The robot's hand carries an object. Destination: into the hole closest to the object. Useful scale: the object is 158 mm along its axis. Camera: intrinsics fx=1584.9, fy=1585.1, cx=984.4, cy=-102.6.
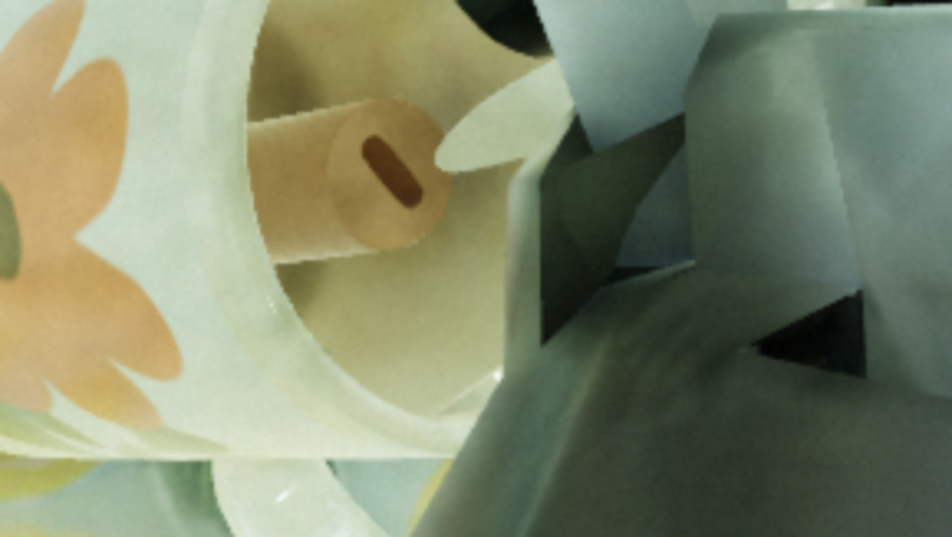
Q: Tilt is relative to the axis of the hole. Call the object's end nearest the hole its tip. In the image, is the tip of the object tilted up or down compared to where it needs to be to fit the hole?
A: down
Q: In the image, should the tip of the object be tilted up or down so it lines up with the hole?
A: up
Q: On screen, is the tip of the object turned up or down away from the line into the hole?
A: down
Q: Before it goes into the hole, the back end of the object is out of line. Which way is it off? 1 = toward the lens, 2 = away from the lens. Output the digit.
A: 2
